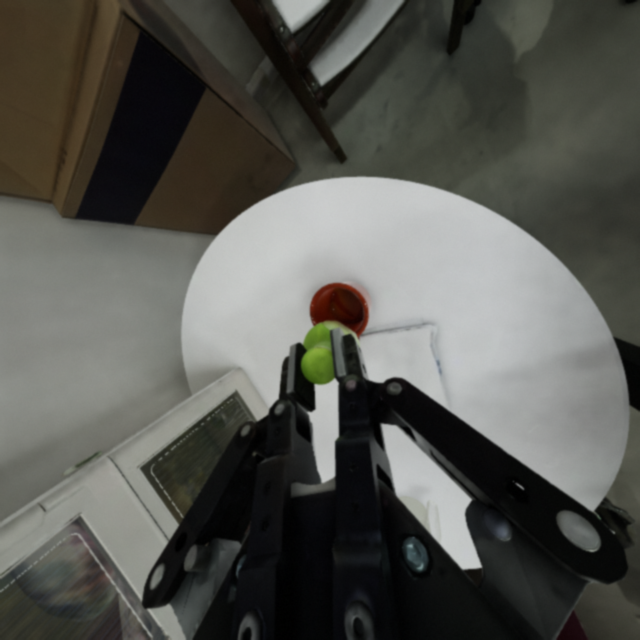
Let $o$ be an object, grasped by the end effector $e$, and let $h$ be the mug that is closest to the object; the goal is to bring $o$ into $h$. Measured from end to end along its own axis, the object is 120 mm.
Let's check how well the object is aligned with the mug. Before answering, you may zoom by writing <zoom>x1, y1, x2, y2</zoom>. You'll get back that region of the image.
<zoom>250, 230, 470, 450</zoom>
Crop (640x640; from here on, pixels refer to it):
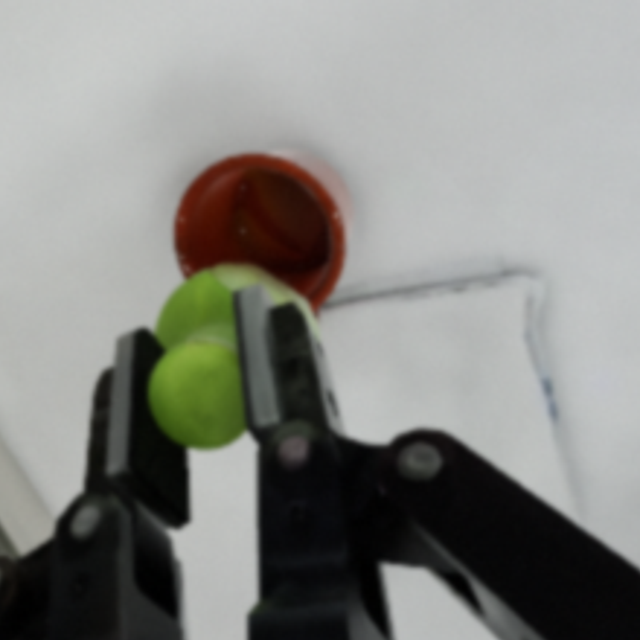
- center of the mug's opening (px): [253, 244]
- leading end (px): [264, 305]
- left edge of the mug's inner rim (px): [179, 237]
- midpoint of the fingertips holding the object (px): [206, 340]

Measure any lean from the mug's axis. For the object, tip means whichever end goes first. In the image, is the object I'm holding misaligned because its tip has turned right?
No

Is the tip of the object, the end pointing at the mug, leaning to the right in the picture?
No
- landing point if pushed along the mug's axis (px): [305, 254]

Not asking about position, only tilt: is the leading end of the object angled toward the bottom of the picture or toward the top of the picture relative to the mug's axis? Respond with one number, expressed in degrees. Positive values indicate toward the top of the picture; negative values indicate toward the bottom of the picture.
-13

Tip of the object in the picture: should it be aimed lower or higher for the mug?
higher
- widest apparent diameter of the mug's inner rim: 162 px
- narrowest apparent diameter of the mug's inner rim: 150 px

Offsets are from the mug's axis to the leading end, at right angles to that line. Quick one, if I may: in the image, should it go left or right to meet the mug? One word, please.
left

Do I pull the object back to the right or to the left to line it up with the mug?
left
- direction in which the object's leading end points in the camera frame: [0.21, -0.07, 0.98]
